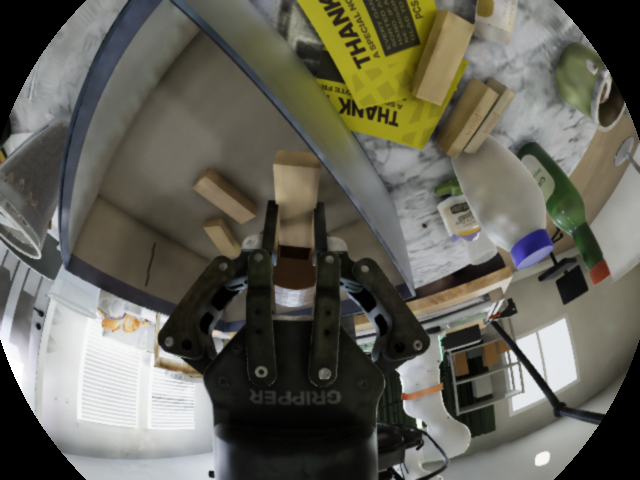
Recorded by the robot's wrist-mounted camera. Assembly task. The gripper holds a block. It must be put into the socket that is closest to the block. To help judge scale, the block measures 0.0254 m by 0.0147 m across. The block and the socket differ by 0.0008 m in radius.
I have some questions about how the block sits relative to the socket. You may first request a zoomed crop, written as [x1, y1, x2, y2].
[230, 120, 380, 270]
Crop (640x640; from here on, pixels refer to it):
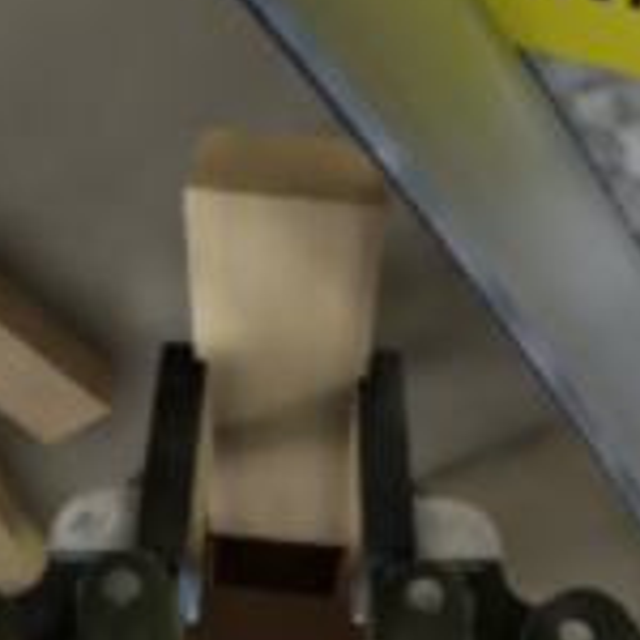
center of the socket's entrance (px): (279, 555)
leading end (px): (282, 508)
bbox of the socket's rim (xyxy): [205, 513, 350, 599]
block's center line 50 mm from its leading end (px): (286, 311)
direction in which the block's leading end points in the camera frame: [-0.09, 0.58, 0.81]
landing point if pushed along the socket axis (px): (278, 541)

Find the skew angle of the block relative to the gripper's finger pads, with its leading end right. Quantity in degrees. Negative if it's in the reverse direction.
0

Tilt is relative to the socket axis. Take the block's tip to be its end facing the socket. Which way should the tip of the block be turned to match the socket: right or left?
Left

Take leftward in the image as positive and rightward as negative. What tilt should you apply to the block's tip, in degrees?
4°

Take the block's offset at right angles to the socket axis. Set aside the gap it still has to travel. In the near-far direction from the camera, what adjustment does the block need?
Move it nearer the camera.

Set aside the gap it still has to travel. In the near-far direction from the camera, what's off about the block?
It's too far from the camera.

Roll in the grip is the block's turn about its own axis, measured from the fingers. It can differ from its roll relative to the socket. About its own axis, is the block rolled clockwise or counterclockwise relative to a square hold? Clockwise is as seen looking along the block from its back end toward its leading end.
clockwise
